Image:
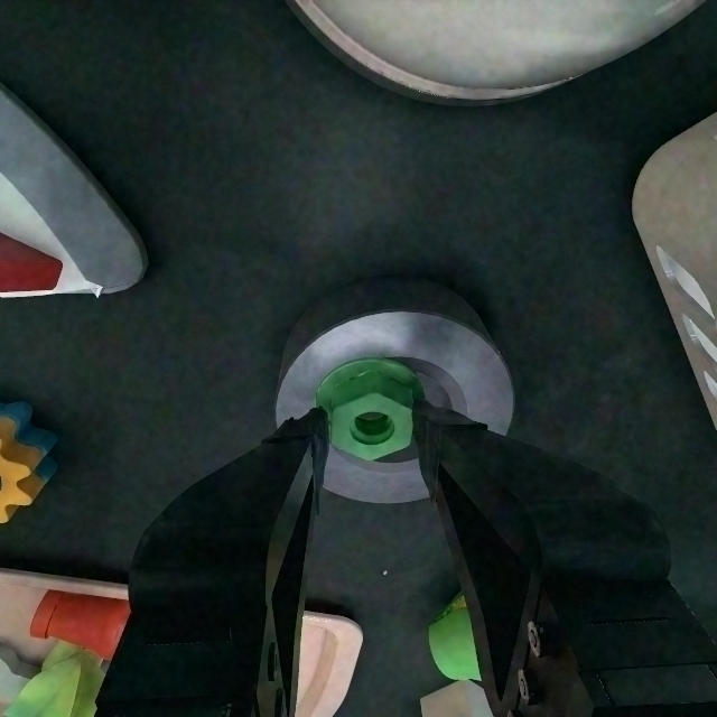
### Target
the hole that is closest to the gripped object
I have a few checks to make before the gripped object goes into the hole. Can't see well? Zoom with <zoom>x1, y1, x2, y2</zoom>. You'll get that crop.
<zoom>230, 240, 500, 510</zoom>
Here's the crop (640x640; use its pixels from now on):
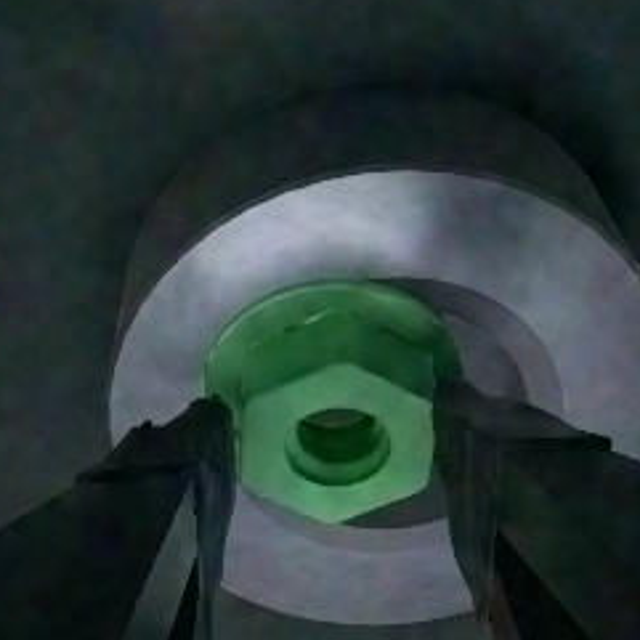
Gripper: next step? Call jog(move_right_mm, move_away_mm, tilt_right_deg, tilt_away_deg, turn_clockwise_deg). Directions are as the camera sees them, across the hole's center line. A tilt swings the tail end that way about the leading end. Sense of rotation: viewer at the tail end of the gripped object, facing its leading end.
jog(7.1, 9.7, 1, -4, 0)
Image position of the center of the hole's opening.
(391, 425)
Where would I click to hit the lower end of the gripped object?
(332, 383)
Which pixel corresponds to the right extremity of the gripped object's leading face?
(462, 368)
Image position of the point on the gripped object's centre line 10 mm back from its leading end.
(336, 435)
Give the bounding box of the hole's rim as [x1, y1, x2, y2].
[253, 307, 529, 529]
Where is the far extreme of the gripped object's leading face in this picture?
(346, 477)
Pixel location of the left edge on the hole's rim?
(254, 442)
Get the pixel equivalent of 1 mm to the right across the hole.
7.3
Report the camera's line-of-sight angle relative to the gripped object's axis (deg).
40
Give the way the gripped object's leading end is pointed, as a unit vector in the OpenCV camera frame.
[-0.03, -0.57, 0.82]
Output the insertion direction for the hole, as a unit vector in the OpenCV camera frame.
[-0.04, -0.51, 0.86]
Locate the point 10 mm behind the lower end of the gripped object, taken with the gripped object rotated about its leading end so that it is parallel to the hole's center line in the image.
(337, 430)
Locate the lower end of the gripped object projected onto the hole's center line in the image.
(393, 434)
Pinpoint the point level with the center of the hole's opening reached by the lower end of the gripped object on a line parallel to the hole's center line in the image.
(332, 374)
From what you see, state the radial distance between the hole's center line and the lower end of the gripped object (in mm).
12.0
